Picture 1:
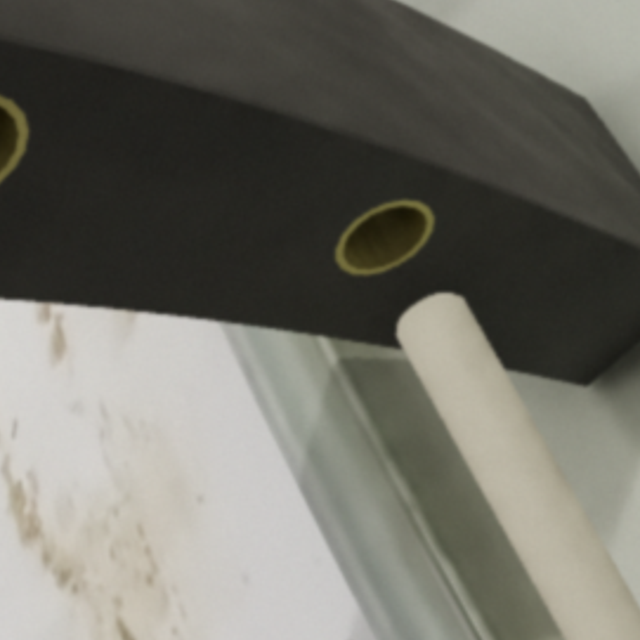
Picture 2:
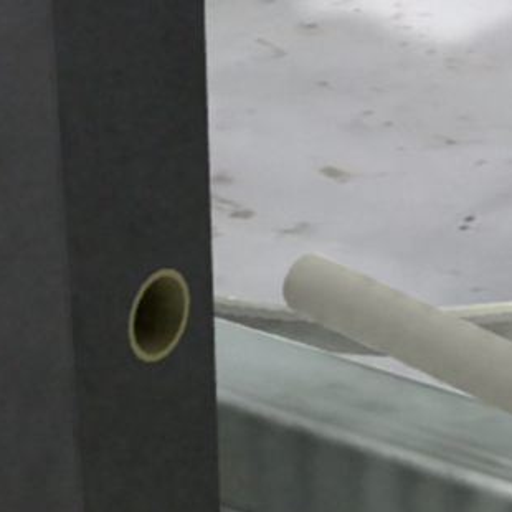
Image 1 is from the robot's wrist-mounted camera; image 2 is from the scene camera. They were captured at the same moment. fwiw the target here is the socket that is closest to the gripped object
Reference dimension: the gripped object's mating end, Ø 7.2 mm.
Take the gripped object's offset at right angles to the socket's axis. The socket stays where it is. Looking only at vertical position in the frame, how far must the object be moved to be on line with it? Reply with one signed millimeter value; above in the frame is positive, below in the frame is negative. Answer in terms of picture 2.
-9 mm

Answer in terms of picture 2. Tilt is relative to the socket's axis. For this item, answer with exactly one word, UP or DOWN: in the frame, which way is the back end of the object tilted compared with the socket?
DOWN

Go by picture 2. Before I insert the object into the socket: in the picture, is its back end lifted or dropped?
Dropped

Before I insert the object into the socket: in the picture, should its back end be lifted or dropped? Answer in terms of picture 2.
Lifted
